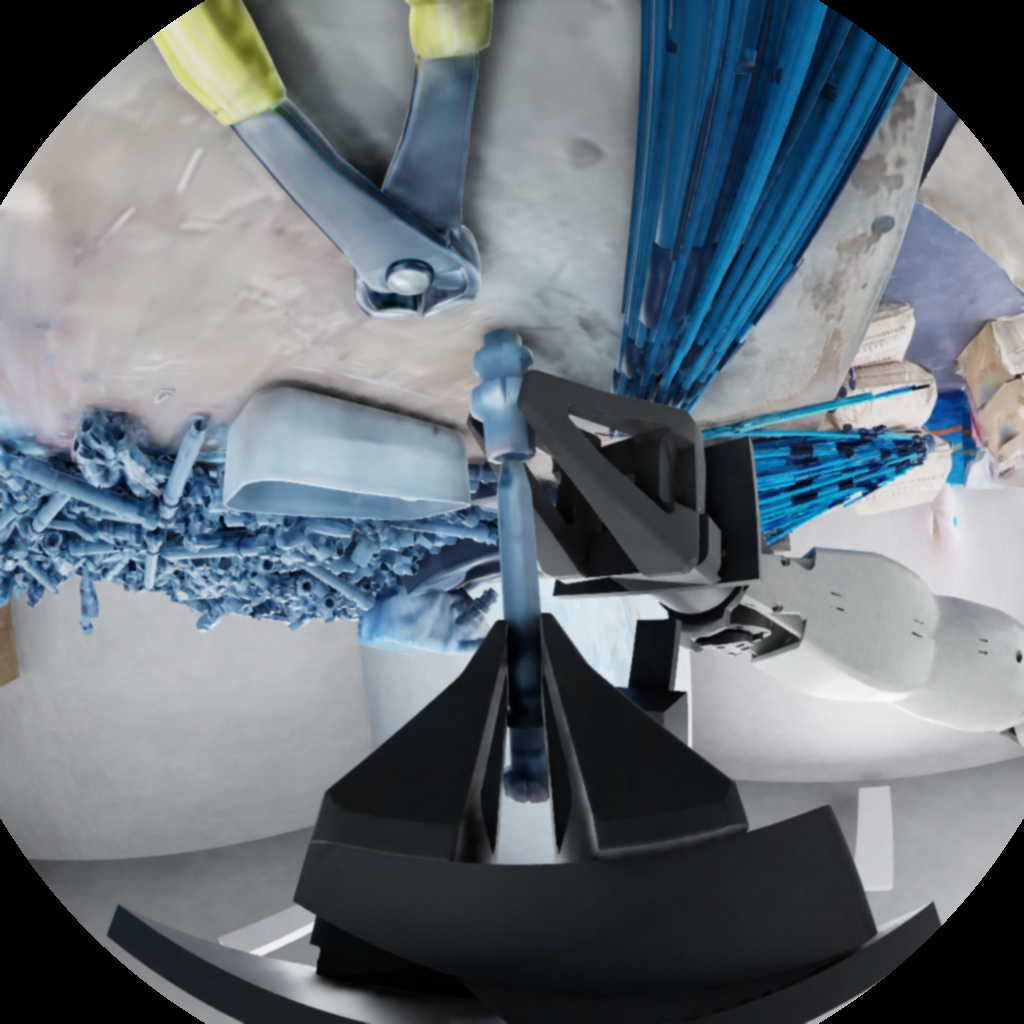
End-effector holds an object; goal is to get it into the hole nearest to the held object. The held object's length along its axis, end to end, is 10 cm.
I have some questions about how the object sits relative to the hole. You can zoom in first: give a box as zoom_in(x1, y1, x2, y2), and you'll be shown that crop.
zoom_in(380, 410, 580, 610)
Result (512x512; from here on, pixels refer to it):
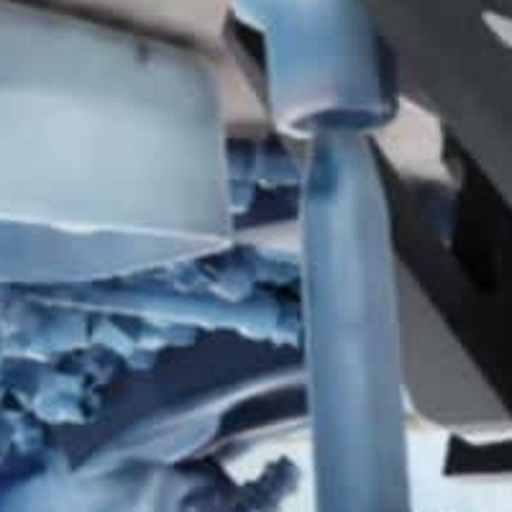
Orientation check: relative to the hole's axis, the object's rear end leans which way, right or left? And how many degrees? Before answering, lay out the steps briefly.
Leading end at [337, 138]
30 mm back along its center line: [355, 393]
If it were straight, that would be at [362, 393]
The difference has a component of 6.9 px left
At about 8.89 px/mm, that's 6.9 / 8.89 = 0.8 mm
Its rear end leans asin(0.8 / 30) = 2° that way, so its leading end points right
Answer: left, 2°
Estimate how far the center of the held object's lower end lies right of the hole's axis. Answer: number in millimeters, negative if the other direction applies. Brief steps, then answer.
Leading end at [337, 138], hole at [336, 121]
Gap along the axis ≈ 2.2 mm
Pushed straight in, it lands at [336, 120]
Its miss has a component of 0.4 px left
Scale that way ≈ 8.45 px/mm
Offset = 0.4 / 8.45 = 0.0 mm
Answer: 0.0
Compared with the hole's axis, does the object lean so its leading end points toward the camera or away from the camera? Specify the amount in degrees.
away, 4°
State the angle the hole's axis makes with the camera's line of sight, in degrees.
74°
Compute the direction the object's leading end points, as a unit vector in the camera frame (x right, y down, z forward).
[-0.07, -0.97, 0.21]
